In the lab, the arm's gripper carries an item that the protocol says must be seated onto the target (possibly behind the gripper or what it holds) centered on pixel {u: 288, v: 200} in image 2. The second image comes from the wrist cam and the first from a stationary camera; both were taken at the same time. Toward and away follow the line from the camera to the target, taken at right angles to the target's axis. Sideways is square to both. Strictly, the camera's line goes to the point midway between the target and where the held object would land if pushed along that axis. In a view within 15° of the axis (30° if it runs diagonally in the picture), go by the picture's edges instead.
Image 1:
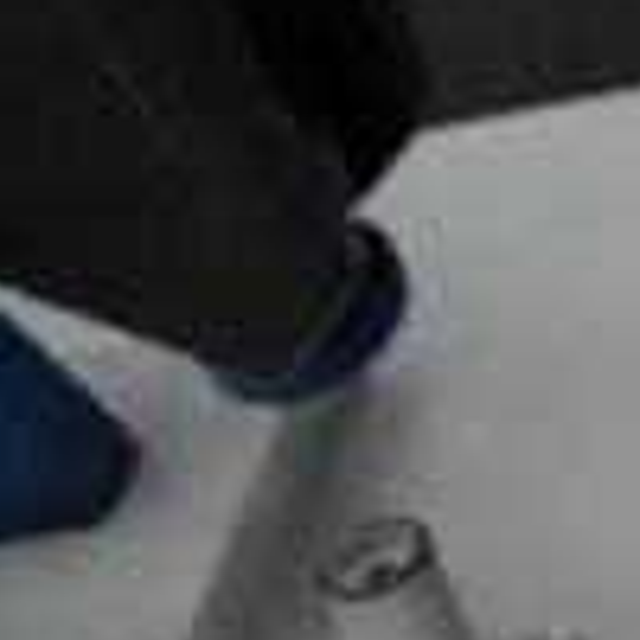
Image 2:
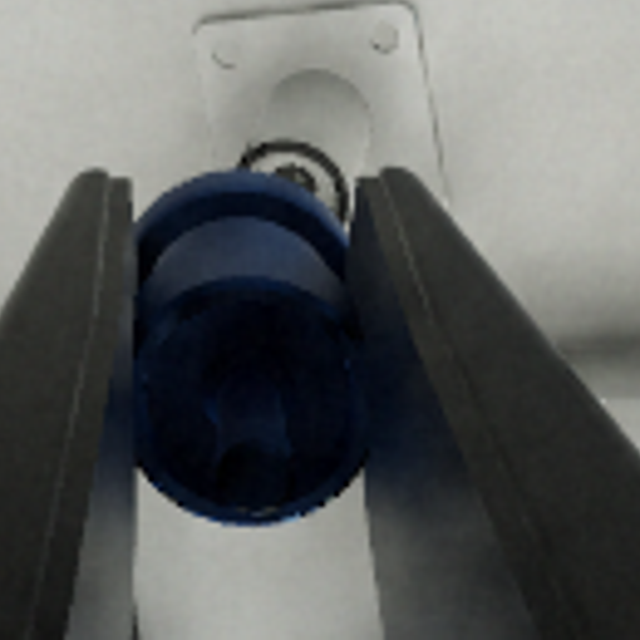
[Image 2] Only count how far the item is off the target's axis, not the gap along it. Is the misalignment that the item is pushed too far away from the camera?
No

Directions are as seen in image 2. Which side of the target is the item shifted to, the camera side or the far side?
The camera side, 2.6 mm.

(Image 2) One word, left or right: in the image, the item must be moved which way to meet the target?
right

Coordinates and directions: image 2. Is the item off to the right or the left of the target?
It's off to the left.

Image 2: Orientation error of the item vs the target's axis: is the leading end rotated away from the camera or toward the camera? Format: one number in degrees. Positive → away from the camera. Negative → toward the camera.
7

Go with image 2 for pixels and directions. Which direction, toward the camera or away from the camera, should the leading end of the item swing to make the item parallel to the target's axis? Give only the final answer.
Toward

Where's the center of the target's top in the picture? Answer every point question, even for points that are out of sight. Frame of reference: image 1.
(371, 553)

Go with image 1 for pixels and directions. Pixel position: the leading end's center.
(308, 325)

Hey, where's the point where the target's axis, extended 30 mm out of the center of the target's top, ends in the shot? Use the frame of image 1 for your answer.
(206, 185)

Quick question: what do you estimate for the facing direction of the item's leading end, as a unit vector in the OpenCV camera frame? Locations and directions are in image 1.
[0.27, 0.59, 0.76]

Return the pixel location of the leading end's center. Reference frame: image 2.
(237, 284)

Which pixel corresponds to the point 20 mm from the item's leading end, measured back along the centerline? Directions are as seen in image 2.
(254, 458)

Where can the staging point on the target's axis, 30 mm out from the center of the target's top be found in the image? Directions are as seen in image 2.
(204, 427)

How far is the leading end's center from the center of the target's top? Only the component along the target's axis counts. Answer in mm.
19.0 mm

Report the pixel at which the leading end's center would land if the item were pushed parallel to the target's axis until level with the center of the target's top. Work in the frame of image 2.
(286, 161)

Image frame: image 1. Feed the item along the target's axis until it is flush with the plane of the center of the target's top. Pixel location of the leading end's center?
(408, 551)

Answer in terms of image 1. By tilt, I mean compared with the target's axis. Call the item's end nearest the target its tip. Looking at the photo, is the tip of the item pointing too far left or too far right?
It's pointing too far right.
